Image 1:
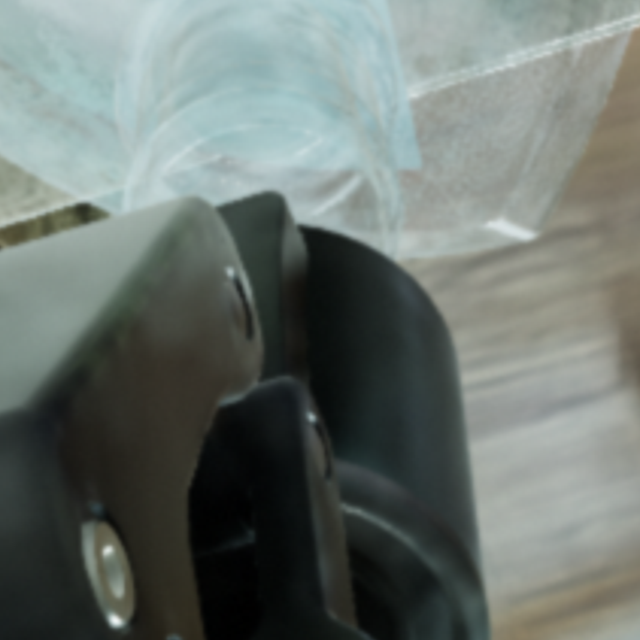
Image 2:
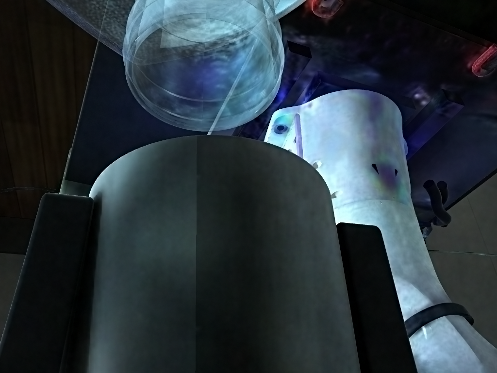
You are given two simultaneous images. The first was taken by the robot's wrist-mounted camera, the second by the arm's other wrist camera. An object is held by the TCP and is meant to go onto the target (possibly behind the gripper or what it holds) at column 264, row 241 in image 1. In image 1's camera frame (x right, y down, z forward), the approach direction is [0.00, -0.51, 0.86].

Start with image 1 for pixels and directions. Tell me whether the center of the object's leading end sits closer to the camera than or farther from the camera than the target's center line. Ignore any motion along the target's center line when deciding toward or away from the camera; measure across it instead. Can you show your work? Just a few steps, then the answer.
Image 1: leading end at (269, 390), target at (264, 241)
Image 2: leading end at (212, 214), target at (204, 80)
Let g be the gap along the axis, d the offset away from image 1's camera, and s the offset to the right in image 1
s ≈ -0.3 mm
In image 1 it looks 16.2 mm out along the axis: 0.5 g + 0.86 d = 16.2
In image 2 it looks 23.7 mm out along the axis: 0.65 g - 0.32 d + 0.69 s = 23.7
Solving: g = 35.8 mm, d = -2.0 mm
So: closer

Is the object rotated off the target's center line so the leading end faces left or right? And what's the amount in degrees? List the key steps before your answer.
Leading end at (269, 390)
10 mm back along its center line: (269, 444)
If it were straight, that would be at (271, 445)
The difference has a component of 2.0 px left
At about 9.58 px/mm, that's 2.0 / 9.58 = 0.2 mm
Its back end leans asin(0.2 / 10) = 1° that way, so its leading end points right
So: right, 1°

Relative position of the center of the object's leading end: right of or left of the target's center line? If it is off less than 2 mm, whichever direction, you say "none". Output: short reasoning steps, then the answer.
Leading end at (269, 390), target at (264, 241)
Gap along the axis ≈ 35.7 mm
Pushed straight on, it lands at (261, 227)
Its miss has a component of 2.8 px left
Scale that way ≈ 7.97 px/mm
Offset = 2.8 / 7.97 = 0.4 mm
So: none

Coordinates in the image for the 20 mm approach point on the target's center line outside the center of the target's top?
(269, 328)

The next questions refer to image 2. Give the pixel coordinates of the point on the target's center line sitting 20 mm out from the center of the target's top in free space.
(202, 147)

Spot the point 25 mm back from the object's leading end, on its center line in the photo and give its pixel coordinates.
(213, 351)

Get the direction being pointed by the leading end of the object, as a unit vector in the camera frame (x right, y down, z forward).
[-0.05, -0.79, 0.62]

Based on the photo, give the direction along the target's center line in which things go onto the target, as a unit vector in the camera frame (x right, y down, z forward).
[-0.04, -0.79, 0.61]

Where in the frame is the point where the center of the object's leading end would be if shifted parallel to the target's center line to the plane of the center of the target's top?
(213, 82)
